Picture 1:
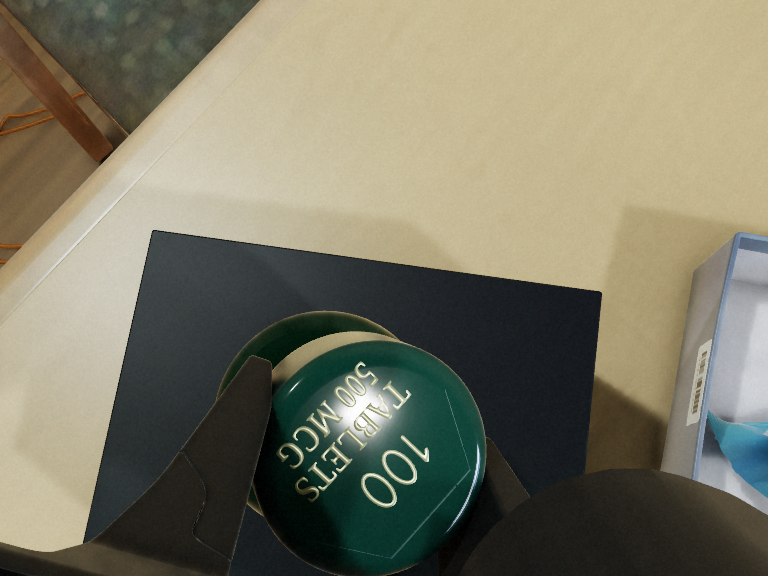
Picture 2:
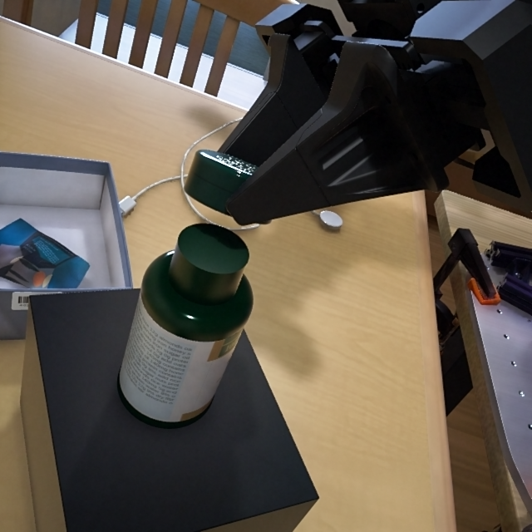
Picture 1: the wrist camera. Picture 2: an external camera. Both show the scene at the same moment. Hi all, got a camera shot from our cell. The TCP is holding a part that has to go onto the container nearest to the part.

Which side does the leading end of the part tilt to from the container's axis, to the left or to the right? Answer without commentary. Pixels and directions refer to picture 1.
left
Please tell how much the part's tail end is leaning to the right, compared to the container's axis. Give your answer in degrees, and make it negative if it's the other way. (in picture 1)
17.3
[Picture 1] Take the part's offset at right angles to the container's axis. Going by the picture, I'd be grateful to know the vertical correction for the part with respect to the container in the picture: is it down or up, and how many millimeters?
Up, 7.4 mm
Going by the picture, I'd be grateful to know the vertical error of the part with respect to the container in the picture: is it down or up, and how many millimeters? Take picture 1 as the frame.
Down, 7.4 mm
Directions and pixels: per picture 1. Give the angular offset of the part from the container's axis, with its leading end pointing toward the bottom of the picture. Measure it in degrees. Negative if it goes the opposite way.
-17.2
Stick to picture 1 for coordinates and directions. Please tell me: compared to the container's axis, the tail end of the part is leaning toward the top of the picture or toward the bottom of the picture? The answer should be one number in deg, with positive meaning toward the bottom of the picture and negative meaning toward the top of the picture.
17.2
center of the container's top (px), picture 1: (309, 406)
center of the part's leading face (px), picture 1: (351, 438)
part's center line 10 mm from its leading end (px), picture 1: (365, 451)
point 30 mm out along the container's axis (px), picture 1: (288, 386)
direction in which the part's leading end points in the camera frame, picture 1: [-0.26, -0.07, 0.96]
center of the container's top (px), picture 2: (214, 247)
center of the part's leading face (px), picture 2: (227, 205)
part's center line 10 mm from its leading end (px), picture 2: (235, 183)
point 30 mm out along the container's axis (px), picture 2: (233, 191)
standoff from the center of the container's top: 13.9 mm
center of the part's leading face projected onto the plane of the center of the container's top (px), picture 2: (218, 230)
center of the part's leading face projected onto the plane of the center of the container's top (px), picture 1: (356, 443)
